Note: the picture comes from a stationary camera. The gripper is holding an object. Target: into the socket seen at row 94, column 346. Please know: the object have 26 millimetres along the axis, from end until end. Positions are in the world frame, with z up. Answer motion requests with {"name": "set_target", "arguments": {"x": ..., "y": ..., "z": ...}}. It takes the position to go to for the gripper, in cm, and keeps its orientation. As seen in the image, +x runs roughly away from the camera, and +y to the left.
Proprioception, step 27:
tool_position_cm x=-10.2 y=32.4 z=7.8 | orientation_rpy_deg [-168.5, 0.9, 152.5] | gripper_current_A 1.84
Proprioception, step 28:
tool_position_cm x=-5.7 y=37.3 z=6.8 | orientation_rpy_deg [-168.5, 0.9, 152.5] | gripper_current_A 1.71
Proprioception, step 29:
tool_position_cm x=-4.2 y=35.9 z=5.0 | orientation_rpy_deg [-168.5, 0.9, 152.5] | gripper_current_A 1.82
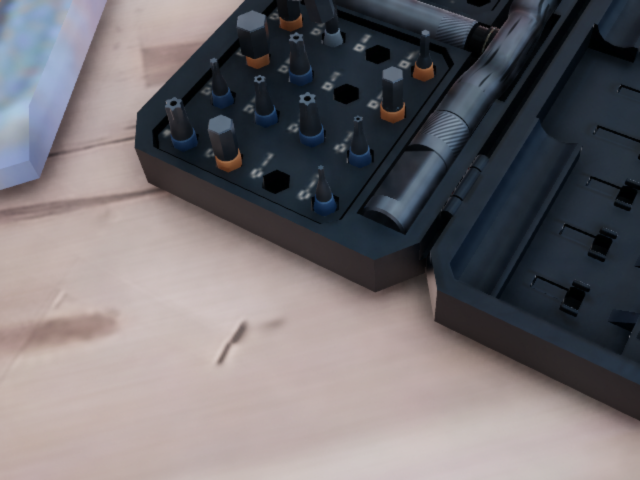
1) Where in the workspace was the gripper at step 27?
x=-10.2 y=32.4 z=7.8

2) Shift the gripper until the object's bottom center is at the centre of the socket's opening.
{"name": "set_target", "arguments": {"x": -4.9, "y": 35.4, "z": 2.8}}
